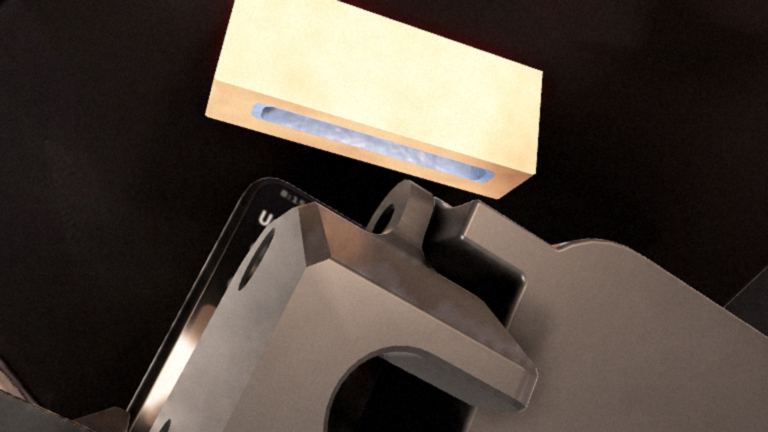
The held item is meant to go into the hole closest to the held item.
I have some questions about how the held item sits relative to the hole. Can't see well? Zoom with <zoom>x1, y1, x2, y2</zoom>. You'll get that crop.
<zoom>100, 0, 490, 390</zoom>
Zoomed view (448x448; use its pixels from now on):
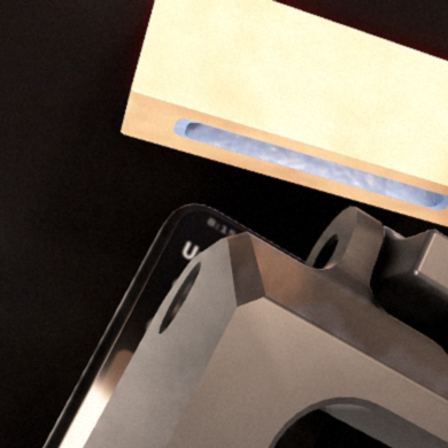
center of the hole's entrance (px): (318, 167)
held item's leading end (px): (302, 265)
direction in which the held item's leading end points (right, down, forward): [0.31, -0.80, 0.52]
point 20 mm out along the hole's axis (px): (308, 231)
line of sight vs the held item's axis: 61°
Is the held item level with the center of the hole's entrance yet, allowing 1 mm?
no
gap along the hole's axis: 30.0 mm
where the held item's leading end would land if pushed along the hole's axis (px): (318, 167)
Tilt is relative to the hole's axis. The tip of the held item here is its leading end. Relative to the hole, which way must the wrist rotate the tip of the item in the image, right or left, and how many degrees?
Left, 11 degrees
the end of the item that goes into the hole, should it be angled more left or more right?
left
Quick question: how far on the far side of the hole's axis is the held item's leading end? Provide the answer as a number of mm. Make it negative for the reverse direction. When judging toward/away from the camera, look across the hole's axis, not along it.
0.2
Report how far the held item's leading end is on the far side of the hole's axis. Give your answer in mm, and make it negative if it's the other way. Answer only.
0.2
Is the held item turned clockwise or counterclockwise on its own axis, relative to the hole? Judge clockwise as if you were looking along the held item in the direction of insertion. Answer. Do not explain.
clockwise
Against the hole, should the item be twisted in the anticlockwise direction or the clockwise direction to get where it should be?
anticlockwise
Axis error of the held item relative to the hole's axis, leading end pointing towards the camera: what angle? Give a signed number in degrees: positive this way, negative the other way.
-10
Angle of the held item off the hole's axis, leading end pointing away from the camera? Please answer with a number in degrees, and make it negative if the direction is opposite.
10
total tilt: 15°
